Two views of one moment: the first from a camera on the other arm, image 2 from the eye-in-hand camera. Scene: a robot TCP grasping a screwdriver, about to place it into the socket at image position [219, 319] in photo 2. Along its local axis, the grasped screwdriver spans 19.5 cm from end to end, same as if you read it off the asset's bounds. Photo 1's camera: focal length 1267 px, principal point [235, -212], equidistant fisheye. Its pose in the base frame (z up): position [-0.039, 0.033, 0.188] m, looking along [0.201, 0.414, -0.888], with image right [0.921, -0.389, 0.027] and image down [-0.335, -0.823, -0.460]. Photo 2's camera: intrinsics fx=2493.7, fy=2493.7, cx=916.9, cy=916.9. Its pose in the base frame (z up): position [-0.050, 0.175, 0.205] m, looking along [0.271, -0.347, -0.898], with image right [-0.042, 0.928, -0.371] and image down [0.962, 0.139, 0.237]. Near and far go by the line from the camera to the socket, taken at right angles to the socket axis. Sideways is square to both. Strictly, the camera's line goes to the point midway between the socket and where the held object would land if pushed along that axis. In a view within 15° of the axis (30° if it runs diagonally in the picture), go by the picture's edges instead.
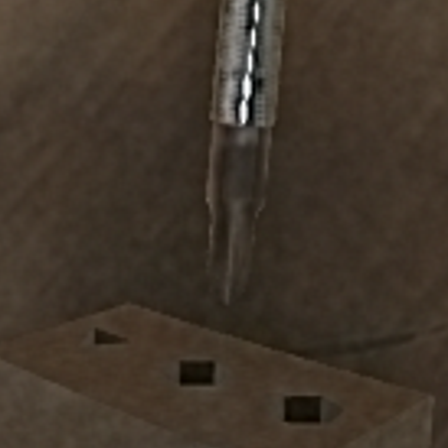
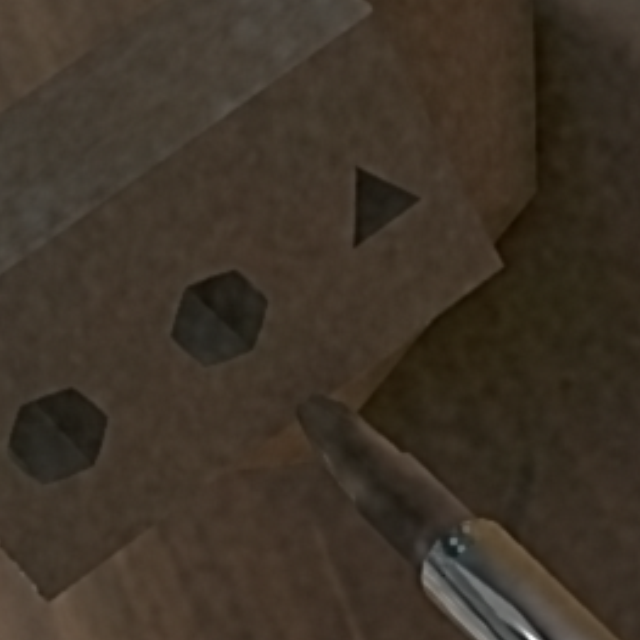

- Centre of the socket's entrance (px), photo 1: [197, 373]
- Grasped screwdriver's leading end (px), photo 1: [226, 301]
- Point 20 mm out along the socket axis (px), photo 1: [200, 229]
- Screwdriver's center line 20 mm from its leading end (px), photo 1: [239, 155]
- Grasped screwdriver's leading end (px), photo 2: [307, 407]
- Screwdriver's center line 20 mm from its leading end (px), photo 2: [433, 531]
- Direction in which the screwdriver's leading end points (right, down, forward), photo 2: [-0.64, -0.61, 0.46]
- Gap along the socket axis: 0.0081 m
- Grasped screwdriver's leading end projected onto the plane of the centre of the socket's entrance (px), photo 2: [264, 366]
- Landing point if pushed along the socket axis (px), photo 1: [224, 357]

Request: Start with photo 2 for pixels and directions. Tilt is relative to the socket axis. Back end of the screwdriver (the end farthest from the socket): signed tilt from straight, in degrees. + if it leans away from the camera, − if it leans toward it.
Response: 6°

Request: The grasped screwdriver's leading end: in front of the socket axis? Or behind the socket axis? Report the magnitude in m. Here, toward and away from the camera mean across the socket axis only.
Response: 0.0067 m behind

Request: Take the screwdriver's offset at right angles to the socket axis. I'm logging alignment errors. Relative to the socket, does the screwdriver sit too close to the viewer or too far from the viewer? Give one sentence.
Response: It sits too far from the viewer.

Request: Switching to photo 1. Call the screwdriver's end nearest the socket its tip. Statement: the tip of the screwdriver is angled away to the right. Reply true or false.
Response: false

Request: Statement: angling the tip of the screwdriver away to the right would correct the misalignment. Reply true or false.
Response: true
